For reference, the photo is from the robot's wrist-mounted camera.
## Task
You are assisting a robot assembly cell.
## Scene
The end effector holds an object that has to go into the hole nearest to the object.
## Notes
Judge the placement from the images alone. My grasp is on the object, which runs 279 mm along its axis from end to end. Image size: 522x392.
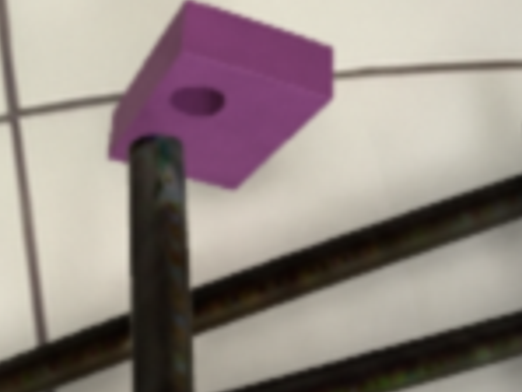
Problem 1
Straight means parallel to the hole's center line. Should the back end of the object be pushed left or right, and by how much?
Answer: Left, 6°

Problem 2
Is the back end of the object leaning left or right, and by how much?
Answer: Right, 6°

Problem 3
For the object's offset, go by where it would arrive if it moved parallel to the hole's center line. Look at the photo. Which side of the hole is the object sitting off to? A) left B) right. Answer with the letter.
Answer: A

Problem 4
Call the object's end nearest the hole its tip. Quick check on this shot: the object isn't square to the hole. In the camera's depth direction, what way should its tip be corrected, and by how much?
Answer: Toward the camera, 5°

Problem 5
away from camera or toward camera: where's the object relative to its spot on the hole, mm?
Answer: toward camera, 3.7 mm

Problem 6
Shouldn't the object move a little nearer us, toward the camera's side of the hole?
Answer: No
